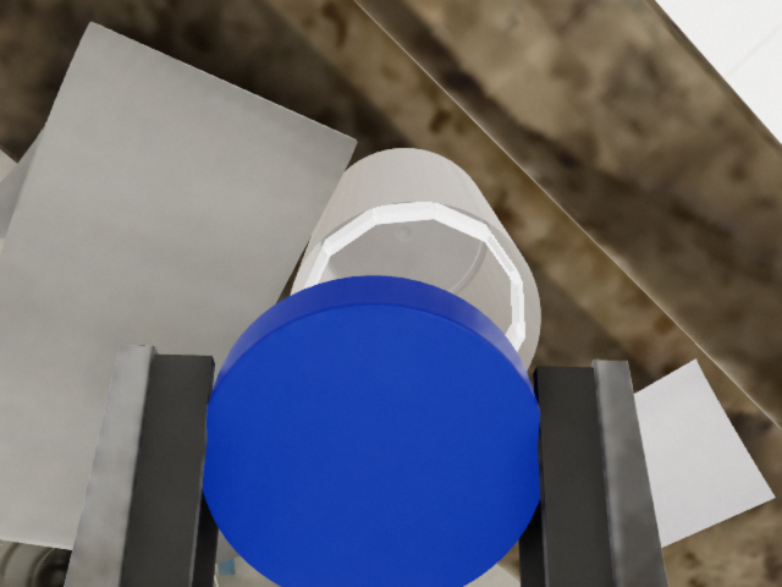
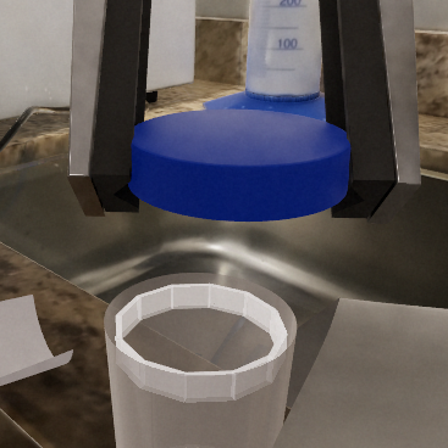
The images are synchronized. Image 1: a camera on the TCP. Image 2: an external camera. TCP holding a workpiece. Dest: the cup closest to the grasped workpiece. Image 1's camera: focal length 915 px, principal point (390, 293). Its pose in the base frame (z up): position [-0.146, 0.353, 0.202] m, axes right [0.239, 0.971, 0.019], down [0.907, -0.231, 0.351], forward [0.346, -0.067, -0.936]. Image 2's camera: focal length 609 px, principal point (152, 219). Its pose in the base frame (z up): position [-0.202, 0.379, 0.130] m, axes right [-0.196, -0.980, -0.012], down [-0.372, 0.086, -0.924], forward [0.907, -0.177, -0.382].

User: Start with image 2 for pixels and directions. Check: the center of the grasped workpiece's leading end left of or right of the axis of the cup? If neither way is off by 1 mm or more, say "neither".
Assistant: right

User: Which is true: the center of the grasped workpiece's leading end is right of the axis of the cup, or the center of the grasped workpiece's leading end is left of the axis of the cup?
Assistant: right

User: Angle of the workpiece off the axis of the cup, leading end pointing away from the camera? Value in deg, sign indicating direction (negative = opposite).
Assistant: 0

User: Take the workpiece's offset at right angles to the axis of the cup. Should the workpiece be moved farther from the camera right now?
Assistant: No

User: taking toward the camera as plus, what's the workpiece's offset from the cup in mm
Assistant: -2.8 mm

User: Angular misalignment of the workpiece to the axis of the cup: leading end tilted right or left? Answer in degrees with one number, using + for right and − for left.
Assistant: 0
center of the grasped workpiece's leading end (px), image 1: (373, 429)
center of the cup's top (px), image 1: (413, 320)
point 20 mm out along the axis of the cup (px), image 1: (419, 369)
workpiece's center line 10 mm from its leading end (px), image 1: (373, 467)
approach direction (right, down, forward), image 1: [-0.02, -0.35, 0.94]
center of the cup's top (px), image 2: (199, 324)
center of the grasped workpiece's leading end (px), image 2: (235, 179)
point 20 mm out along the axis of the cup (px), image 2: (200, 245)
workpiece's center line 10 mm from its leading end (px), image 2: (237, 133)
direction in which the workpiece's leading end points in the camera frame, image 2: [0.01, 0.92, 0.39]
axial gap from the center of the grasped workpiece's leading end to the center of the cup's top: 34.4 mm
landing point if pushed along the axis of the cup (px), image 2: (229, 318)
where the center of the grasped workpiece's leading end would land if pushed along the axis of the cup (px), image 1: (373, 333)
